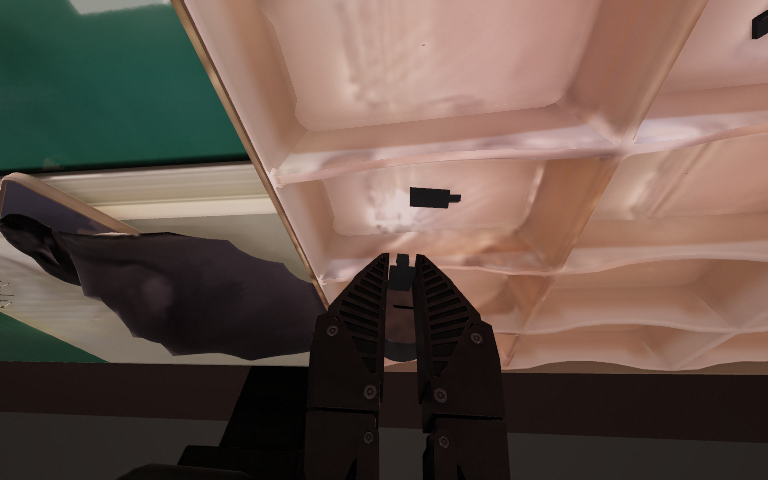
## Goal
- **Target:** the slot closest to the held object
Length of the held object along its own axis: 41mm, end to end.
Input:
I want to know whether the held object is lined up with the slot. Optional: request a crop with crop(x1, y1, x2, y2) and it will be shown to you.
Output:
crop(340, 210, 470, 340)
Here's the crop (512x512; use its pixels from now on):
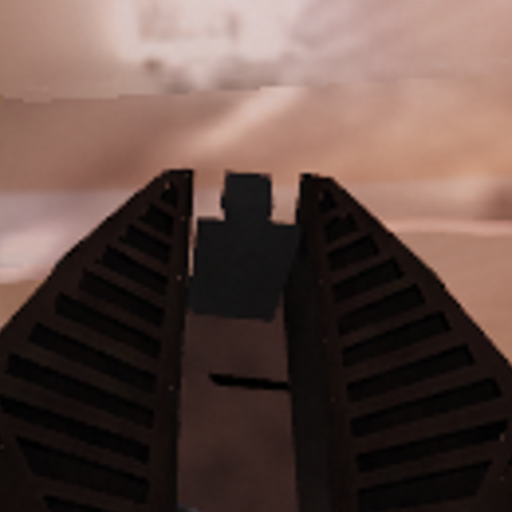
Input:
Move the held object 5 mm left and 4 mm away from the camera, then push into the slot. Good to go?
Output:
No. That move goes the wrong way. Tilt the held object's rear end 10.2 degrees away from the camera, pivoting on its leading end. Shift the held object 5 mm right and 4 mm away from the camera. Then push it straight in.
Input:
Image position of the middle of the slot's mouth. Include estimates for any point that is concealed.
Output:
[250, 383]
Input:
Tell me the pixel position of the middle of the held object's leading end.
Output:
[230, 318]
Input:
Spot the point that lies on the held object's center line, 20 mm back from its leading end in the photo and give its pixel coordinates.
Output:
[240, 259]
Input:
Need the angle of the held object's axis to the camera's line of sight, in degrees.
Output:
25.2
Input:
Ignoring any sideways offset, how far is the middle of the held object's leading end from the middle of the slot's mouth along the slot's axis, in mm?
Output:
24 mm
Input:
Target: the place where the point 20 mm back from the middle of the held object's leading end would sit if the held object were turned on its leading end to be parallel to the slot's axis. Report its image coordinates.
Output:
[240, 239]
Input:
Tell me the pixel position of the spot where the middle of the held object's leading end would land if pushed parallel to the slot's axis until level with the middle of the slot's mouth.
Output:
[219, 398]
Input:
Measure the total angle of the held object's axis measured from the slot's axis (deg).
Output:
10.3
